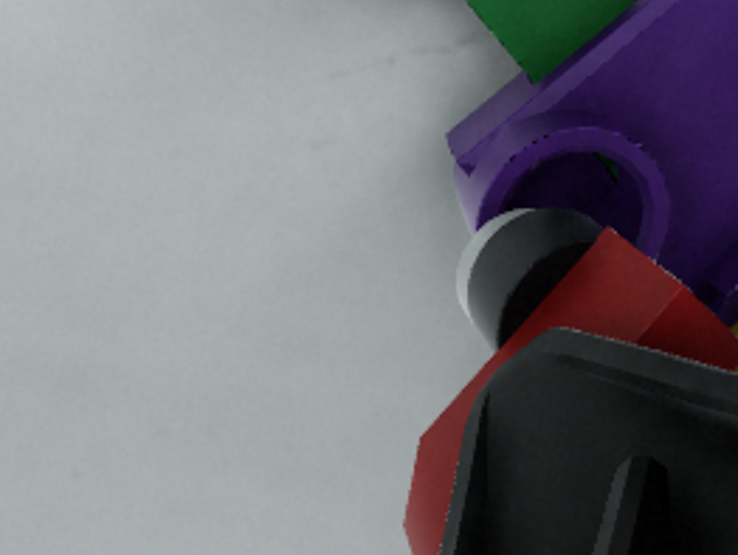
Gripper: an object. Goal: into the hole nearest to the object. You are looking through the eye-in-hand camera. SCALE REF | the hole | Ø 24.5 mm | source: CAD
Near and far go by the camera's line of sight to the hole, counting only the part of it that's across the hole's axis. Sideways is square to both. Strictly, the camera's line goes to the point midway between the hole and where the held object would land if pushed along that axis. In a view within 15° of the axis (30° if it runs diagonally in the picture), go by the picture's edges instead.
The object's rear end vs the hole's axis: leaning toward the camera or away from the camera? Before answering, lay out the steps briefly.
If it were straight, the object would be seen about 29° from end-on
It's seen about 27° from end-on
Its rear end leans 29 - 27 = 2° toward the camera, so its leading end points away from the camera
Answer: toward
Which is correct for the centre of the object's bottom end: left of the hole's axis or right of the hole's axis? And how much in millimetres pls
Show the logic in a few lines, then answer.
Leading end at (517, 267), hole at (577, 223)
Gap along the axis ≈ 3.6 mm
Pushed straight in, it lands at (513, 258)
Its miss has a component of 72.8 px left
Scale that way ≈ 6.08 px/mm
Offset = 72.8 / 6.08 = 12.0 mm
Answer: 12.0 mm left
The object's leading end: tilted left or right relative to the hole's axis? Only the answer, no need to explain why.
left
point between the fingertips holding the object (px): (641, 349)
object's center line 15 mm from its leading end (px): (548, 302)
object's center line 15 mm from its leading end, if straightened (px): (537, 312)
